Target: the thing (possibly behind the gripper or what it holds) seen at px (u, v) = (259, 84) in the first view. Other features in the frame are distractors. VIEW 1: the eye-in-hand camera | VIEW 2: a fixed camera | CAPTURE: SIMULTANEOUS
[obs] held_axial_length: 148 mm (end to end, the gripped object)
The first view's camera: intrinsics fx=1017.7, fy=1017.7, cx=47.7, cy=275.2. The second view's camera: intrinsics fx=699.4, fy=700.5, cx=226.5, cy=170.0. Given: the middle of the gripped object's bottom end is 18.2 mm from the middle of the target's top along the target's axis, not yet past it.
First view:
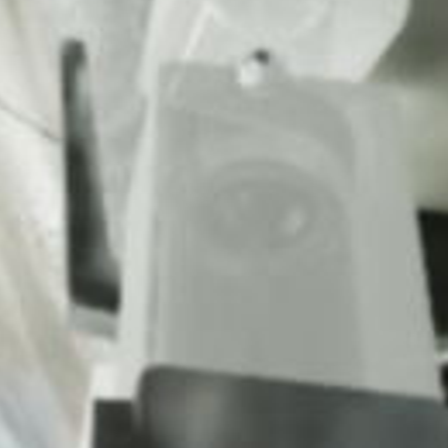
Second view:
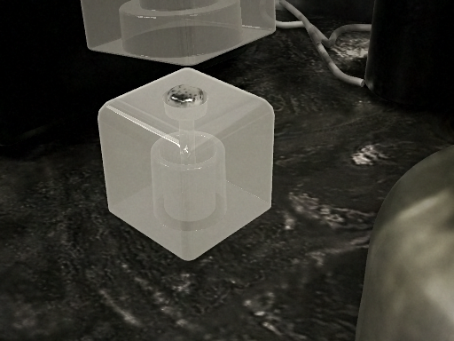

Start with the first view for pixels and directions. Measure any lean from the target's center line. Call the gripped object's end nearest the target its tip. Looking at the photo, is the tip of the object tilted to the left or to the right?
To the left.

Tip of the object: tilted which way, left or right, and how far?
6° to the left

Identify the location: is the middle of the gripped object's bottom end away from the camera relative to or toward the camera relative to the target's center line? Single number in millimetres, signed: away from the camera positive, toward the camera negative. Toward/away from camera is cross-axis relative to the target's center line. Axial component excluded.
-0.1

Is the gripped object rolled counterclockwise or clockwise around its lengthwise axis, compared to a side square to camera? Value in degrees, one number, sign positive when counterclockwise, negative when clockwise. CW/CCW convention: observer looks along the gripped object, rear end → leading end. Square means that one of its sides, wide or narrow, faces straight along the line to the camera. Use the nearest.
-15

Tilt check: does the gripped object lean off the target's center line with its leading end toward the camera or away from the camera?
away

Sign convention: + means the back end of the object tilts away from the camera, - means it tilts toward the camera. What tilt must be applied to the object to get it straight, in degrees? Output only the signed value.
+7
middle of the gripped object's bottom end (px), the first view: (251, 152)
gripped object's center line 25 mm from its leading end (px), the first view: (254, 247)
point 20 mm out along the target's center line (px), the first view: (250, 160)
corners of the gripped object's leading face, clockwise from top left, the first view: (159, 54), (403, 85), (329, 234), (124, 209)
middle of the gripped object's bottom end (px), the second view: (182, 40)
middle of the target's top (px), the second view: (185, 89)
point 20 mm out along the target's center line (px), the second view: (182, 35)
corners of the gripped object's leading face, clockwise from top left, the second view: (83, 50), (176, 19), (279, 31), (190, 68)
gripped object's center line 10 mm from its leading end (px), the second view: (180, 11)
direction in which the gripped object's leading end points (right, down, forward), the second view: [0.06, 0.91, 0.42]
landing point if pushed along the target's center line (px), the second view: (185, 89)
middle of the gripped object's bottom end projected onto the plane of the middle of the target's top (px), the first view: (259, 84)

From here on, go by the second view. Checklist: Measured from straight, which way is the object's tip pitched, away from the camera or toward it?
The tip is pitched 9° toward the camera.
